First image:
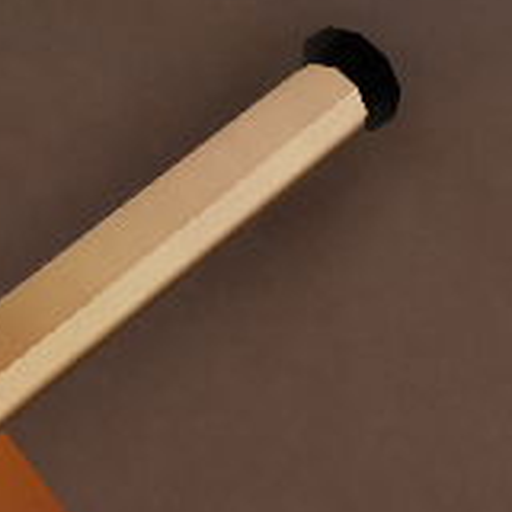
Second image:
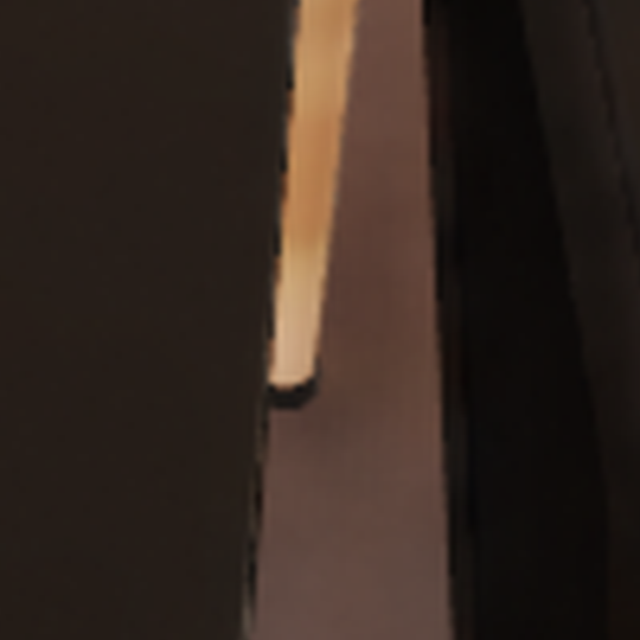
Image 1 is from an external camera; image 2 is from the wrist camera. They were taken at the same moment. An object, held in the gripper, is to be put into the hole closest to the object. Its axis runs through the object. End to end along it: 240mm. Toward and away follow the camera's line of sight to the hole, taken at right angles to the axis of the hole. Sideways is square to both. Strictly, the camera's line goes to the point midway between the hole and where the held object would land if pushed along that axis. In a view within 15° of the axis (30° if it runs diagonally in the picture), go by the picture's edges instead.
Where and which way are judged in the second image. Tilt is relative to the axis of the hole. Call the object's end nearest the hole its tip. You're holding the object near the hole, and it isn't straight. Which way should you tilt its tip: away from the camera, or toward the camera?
toward

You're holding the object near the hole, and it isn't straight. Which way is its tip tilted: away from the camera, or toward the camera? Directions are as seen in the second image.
away
